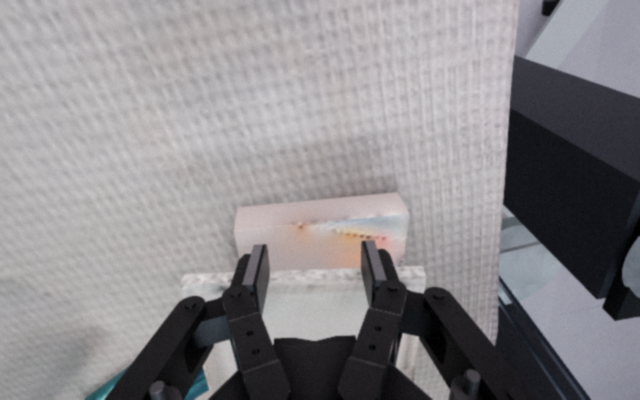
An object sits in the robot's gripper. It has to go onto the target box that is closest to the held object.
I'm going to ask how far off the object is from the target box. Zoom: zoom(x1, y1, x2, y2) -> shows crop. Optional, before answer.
zoom(150, 40, 510, 400)
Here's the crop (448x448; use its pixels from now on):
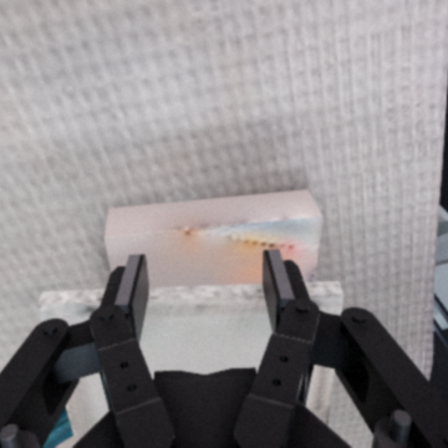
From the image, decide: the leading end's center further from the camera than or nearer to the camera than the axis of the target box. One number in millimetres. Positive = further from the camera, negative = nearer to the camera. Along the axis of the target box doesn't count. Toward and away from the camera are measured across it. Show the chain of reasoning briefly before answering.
Leading end at (197, 358), target box at (217, 290)
Gap along the axis ≈ 44.8 mm
Pushed straight on, it lands at (192, 297)
Its miss has a component of 4.2 px further from the camera
Scale that way ≈ 1.22 px/mm
Offset = 4.2 / 1.22 = 3.4 mm
So: +3.4
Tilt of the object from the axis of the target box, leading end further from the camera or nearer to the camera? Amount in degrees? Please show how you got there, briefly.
Leading end at (197, 358)
10 mm back along its center line: (197, 374)
If it were straight, that would be at (199, 374)
The difference has a component of 0.4 px nearer to the camera
At about 1.27 px/mm, that's 0.4 / 1.27 = 0.3 mm
Its tail end leans asin(0.3 / 10) = 2° that way, so its leading end points further from the camera
So: further, 2°
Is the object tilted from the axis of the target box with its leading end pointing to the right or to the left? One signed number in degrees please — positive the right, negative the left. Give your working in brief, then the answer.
Leading end at (197, 358)
10 mm back along its center line: (197, 374)
If it were straight, that would be at (199, 374)
The difference has a component of 1.7 px to the left
At about 1.98 px/mm, that's 1.7 / 1.98 = 0.9 mm
Its tail end leans asin(0.9 / 10) = 5° that way, so its leading end points to the right
So: +5
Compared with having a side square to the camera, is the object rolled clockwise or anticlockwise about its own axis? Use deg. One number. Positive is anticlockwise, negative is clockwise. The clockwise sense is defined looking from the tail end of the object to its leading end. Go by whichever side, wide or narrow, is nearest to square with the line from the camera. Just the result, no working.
+2
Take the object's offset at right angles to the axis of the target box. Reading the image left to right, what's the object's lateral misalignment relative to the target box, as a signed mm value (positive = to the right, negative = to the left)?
-16.1 mm
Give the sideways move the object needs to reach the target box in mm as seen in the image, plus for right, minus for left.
+16.1 mm
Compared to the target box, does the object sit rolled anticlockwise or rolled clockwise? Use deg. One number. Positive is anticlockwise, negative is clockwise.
-1
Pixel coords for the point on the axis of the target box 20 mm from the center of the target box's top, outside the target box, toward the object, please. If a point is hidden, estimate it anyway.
(221, 314)
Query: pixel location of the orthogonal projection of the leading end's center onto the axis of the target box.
(227, 349)
